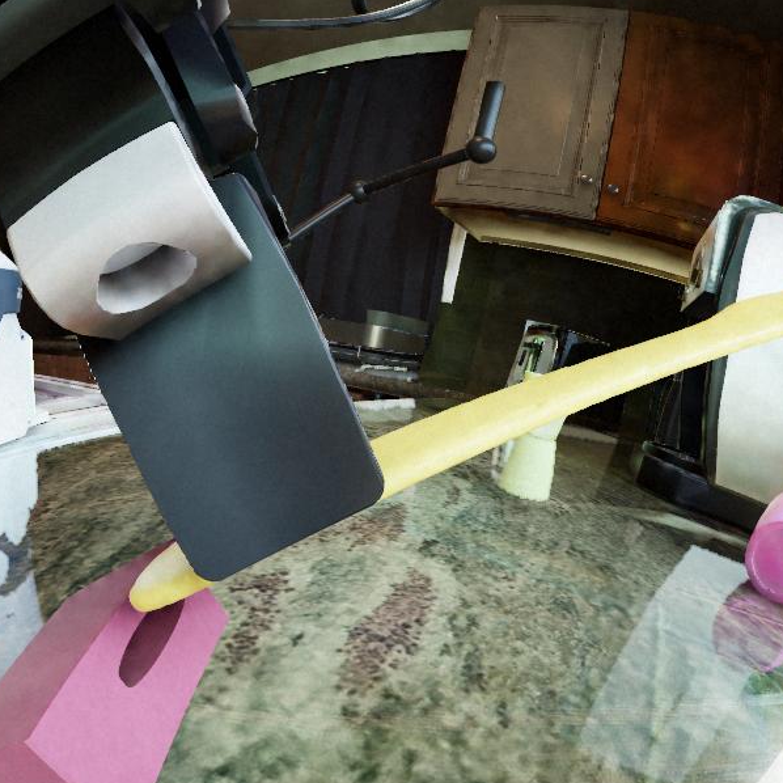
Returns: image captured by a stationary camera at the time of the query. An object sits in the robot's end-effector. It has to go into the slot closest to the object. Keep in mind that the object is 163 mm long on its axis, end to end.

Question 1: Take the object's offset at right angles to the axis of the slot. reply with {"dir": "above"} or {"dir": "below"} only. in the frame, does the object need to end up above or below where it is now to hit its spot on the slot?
{"dir": "below"}
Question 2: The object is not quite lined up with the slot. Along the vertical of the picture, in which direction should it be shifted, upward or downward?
Downward
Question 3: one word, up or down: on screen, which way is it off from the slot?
up
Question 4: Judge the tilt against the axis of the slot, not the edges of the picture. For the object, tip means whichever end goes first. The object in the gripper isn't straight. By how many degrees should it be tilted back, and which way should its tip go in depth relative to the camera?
7°, tip away from the camera
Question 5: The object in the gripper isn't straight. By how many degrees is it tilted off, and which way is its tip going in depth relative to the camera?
7°, tip toward the camera
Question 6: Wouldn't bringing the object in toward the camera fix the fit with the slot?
No
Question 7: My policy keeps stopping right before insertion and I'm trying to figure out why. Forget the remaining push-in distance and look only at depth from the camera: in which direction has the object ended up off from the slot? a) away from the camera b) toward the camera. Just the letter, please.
b
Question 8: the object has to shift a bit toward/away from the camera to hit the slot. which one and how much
away, 2 mm
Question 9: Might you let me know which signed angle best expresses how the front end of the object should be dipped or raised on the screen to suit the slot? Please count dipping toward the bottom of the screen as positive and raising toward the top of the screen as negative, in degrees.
-3°
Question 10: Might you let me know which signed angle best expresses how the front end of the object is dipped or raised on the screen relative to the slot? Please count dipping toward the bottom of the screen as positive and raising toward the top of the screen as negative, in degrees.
+3°
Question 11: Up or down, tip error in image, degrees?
Down 3°
